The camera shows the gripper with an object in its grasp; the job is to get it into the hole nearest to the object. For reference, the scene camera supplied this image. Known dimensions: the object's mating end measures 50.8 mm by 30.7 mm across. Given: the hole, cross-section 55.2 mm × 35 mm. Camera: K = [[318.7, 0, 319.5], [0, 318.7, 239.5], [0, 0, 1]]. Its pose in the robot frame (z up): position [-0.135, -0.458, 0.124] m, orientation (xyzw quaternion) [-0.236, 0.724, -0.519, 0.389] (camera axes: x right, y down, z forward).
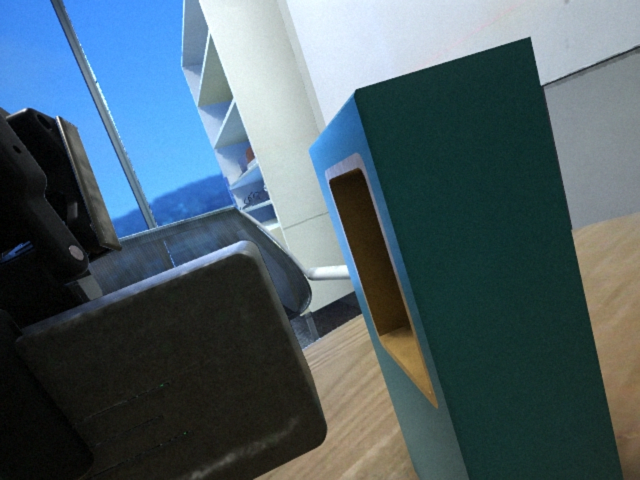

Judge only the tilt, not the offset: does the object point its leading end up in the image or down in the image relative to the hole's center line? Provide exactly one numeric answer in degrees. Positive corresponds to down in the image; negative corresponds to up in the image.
-2
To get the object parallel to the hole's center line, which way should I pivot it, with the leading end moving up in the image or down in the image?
Down
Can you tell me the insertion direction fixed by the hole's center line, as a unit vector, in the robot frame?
[-0.46, -0.89, 0.00]
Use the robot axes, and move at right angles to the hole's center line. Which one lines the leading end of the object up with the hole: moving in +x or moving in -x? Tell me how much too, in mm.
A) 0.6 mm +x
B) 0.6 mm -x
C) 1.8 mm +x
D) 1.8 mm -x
D
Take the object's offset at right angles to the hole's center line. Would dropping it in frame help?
No
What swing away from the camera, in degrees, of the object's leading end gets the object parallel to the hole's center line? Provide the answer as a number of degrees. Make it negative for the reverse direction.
1
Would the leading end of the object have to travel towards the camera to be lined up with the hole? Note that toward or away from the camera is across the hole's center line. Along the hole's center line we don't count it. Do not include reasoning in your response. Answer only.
Yes
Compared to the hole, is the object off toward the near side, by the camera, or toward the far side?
Toward the far side, 4.0 mm.
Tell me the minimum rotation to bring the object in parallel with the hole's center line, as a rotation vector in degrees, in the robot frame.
[2, -1, 0]
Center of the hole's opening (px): (372, 272)
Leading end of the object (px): (289, 325)
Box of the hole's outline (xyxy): [327, 166, 433, 398]
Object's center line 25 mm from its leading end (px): (199, 365)
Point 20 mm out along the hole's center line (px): (303, 299)
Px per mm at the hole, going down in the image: 3.7
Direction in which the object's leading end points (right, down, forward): [0.92, -0.38, 0.13]
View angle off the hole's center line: 76°
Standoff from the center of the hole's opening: 25.9 mm
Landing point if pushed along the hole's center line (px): (376, 291)
